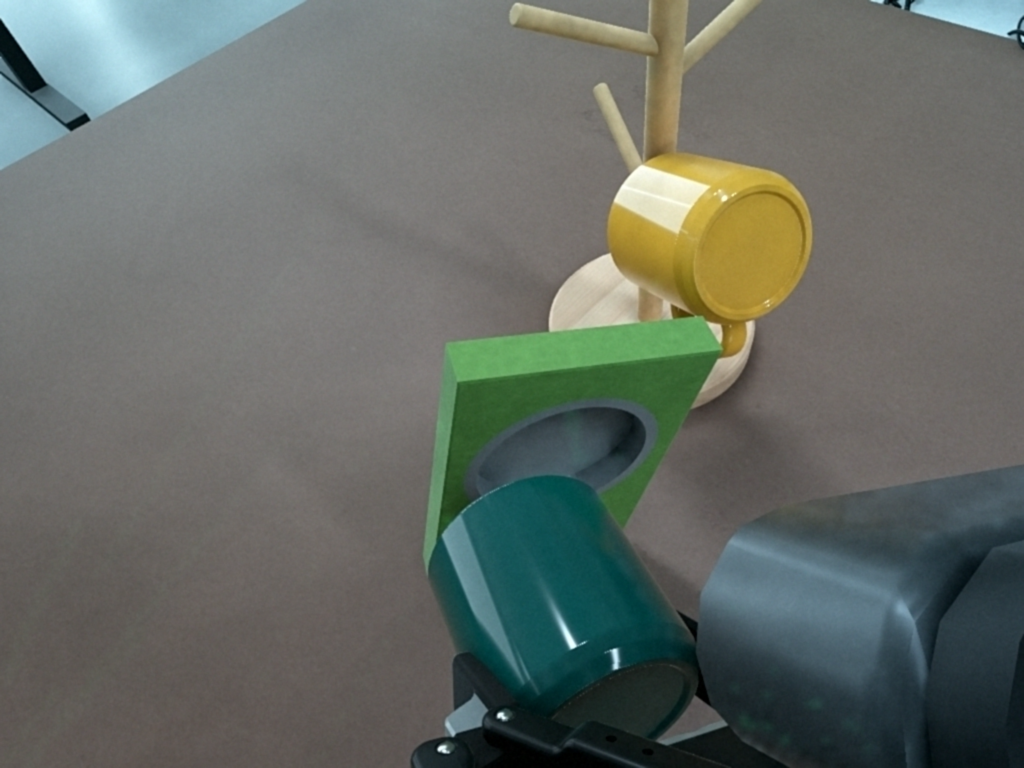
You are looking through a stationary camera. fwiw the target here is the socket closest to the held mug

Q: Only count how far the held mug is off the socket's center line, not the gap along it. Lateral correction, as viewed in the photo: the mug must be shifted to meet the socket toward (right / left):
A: Right
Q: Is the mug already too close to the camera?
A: Yes
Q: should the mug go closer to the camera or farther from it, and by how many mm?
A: farther from the camera, 16.9 mm
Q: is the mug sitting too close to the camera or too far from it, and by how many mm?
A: too close to the camera, 16.9 mm
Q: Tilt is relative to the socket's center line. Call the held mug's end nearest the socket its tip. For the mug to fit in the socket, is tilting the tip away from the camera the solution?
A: No
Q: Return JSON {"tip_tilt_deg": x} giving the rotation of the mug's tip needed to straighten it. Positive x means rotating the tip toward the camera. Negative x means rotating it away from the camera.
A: {"tip_tilt_deg": 13.3}
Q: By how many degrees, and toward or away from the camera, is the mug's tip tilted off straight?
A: 13.3 degrees, away from the camera.
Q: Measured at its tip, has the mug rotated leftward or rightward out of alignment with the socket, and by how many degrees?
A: Leftward, 9.5°
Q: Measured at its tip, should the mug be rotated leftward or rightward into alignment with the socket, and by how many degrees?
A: Rightward, 9.5°
